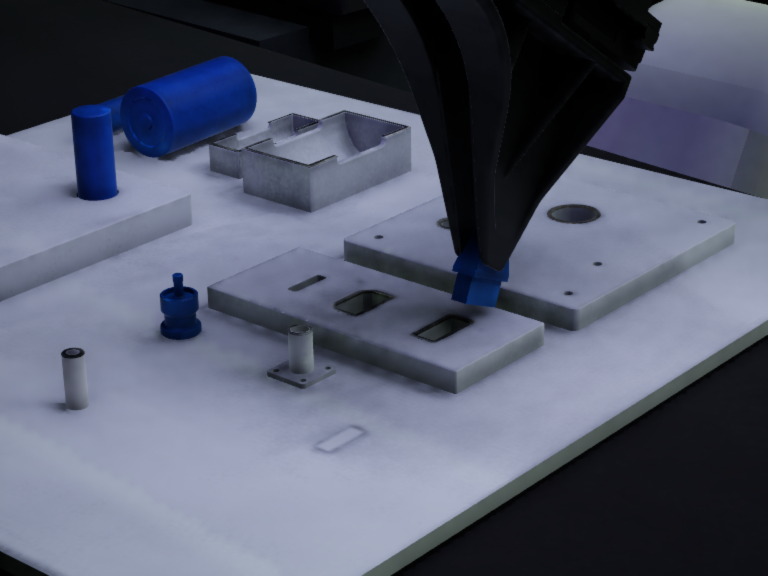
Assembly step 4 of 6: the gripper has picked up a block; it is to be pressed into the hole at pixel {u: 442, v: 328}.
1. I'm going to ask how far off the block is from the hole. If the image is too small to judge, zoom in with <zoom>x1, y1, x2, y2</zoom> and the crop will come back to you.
<zoom>340, 190, 550, 400</zoom>
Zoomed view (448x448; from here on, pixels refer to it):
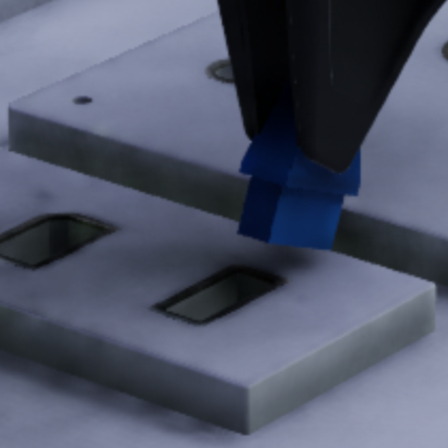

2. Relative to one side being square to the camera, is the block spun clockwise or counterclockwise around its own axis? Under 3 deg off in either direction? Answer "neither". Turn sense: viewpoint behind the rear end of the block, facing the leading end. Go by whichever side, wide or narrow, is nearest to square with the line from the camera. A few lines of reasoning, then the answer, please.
Across its leading end, its midline runs from (268, 237) to (300, 247)
Square to the camera, that would run from (264, 237) to (303, 247)
So it's rolled about 35° clockwise
=> clockwise

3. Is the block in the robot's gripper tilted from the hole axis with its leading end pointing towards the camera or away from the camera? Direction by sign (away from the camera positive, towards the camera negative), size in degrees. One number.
-19

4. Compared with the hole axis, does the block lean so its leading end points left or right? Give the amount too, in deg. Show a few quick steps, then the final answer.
Leading end at (284, 242)
10 mm back along its center line: (298, 183)
If it were straight, that would be at (284, 186)
The difference has a component of 14.8 px right
At about 6.13 px/mm, that's 14.8 / 6.13 = 2.4 mm
Its rear end leans asin(2.4 / 10) = 14° that way, so its leading end points left
=> left, 14 deg

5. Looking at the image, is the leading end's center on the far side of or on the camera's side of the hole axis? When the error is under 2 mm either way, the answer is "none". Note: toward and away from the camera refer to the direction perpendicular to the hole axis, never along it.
far side

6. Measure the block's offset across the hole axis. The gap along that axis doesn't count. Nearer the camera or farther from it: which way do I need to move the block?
Nearer the camera.

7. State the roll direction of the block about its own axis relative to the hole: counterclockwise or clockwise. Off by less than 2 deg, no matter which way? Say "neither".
neither
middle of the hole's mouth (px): (219, 294)
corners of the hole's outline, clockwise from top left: (159, 308), (237, 268), (278, 281), (200, 322)
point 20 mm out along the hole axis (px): (218, 181)
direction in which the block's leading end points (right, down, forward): [-0.24, 0.97, 0.09]
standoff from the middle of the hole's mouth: 5.1 mm
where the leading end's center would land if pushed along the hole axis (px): (284, 270)
